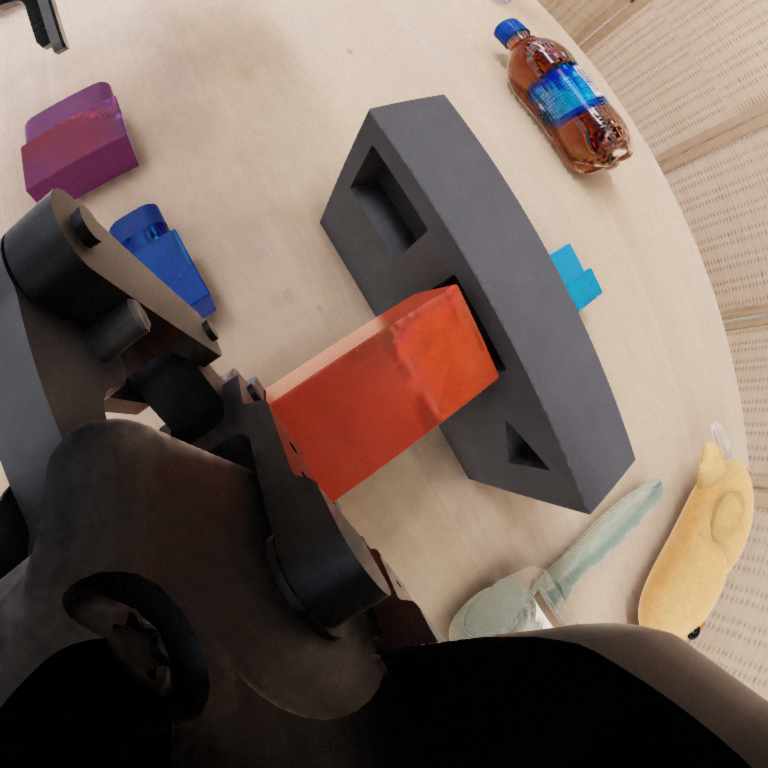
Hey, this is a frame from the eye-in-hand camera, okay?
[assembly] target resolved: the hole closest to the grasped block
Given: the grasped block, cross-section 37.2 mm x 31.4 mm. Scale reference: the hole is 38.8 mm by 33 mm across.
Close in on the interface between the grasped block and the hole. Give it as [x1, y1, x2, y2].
[210, 120, 560, 470]
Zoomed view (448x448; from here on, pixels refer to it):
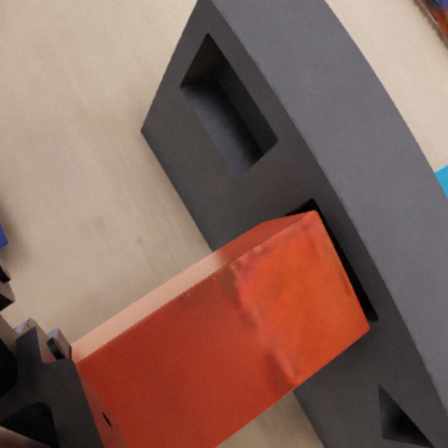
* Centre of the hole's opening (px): [318, 269]
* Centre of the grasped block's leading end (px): [316, 270]
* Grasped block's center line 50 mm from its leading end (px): [176, 366]
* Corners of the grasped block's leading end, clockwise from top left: [263, 220], [317, 208], [373, 328], [314, 319]
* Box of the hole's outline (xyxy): [264, 197, 380, 328]
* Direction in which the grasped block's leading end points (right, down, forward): [0.80, -0.55, 0.25]
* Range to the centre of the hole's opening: 15.2 cm
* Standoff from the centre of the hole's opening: 2.3 mm
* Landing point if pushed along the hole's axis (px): [321, 267]
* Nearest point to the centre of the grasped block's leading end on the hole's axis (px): [312, 273]

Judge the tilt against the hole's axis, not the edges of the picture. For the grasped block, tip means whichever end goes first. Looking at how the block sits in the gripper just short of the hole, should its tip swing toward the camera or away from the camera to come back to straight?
Its tip should swing 3.0° away from the camera.

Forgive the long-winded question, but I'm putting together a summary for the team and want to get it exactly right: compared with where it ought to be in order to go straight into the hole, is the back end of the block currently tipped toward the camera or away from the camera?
Away

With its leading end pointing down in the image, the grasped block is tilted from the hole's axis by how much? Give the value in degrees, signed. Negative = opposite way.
-1.8

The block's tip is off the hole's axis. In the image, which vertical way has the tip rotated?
Up

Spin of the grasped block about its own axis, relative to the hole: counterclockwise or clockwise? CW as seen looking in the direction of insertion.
Clockwise

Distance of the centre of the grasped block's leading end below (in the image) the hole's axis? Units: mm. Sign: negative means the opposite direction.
-0.1

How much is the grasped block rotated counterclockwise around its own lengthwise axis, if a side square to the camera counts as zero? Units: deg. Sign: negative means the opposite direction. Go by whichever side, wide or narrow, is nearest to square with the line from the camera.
-17.1

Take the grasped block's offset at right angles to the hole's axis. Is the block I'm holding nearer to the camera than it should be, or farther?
It's nearer than it should be.

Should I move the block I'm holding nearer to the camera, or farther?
I should move it farther.
